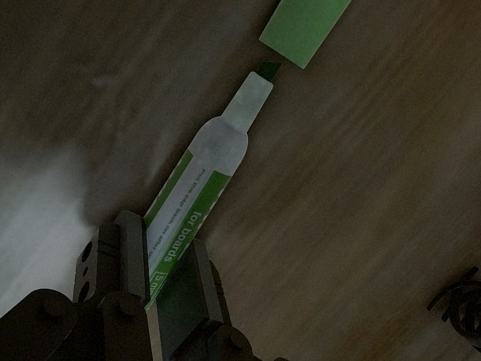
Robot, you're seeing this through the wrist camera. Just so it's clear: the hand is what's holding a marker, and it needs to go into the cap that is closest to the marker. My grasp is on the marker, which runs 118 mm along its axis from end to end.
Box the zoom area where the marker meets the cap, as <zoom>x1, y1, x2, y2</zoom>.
<zoom>210, 20, 360, 170</zoom>
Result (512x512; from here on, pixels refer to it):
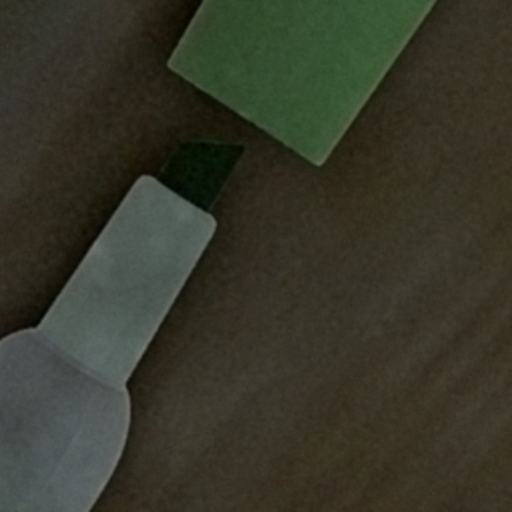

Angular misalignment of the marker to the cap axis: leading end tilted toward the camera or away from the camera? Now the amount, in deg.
Away, 1°

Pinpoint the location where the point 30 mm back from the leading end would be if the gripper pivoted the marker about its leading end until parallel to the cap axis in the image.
[48, 425]

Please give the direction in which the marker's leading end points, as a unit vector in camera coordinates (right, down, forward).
[0.53, -0.82, -0.22]

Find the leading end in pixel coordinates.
[231, 136]

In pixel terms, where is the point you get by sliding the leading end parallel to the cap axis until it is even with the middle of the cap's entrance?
[244, 117]

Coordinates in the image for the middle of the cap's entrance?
[243, 116]

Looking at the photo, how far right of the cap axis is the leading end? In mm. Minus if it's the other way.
0.1

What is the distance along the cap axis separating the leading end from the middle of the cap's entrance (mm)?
2.0 mm

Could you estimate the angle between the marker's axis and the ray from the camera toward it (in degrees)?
89°
